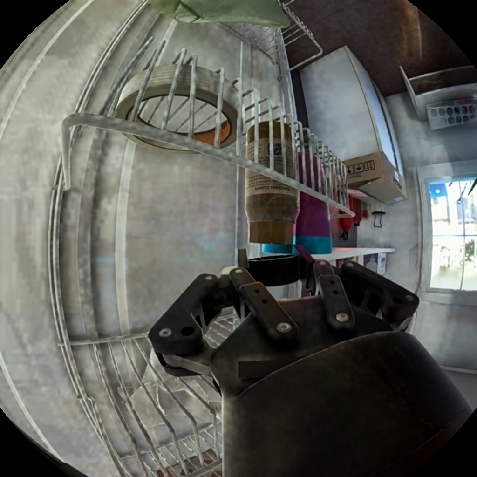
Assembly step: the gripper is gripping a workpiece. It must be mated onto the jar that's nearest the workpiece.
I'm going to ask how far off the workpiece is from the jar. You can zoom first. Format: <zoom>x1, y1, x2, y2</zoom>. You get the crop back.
<zoom>230, 200, 330, 300</zoom>
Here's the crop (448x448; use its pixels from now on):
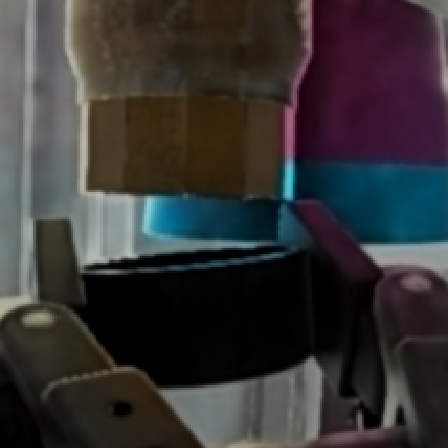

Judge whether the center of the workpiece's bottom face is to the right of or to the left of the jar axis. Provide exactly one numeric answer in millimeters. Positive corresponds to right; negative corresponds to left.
1

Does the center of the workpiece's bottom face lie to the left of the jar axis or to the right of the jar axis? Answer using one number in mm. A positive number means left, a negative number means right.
-1

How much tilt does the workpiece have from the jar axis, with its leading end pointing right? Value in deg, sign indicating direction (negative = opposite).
-7

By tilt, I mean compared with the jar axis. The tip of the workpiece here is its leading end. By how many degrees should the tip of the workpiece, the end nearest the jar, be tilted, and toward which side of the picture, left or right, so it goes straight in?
7° to the right

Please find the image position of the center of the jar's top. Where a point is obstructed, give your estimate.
(186, 196)

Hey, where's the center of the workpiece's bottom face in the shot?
(187, 258)

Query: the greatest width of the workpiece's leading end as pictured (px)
242

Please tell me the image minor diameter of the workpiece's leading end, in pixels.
16

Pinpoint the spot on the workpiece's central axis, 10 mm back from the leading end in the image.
(191, 313)

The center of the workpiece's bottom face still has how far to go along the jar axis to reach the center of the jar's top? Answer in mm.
11 mm

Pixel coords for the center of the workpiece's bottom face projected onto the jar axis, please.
(184, 258)

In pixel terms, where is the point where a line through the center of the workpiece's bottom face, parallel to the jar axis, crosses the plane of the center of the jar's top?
(189, 197)
